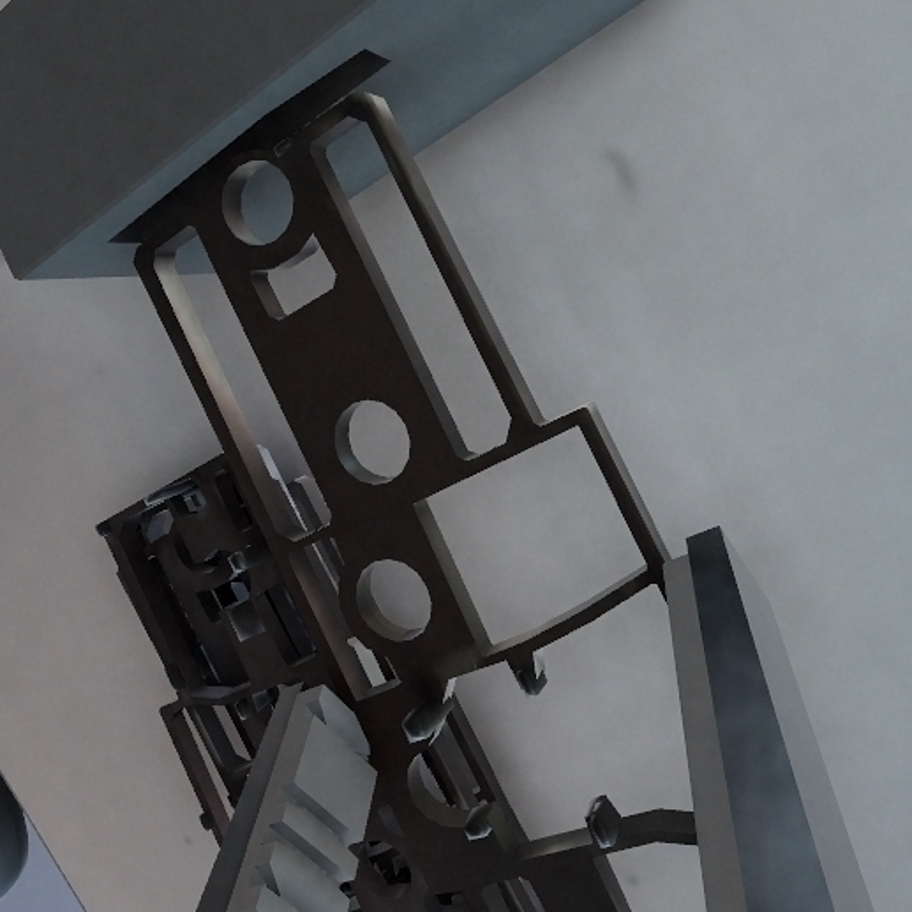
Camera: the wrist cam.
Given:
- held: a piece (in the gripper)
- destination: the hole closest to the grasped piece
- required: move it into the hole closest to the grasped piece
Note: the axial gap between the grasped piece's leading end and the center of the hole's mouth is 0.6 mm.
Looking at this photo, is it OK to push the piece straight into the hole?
Yes. It's lined up and straight, so guide it straight in.

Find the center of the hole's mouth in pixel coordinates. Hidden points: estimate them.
(238, 155)

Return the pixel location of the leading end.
(238, 161)

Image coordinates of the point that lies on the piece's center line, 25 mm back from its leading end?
(329, 348)

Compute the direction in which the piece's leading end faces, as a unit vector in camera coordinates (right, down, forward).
[-0.44, -0.89, 0.07]

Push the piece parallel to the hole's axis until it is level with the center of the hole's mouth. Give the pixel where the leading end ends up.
(236, 157)
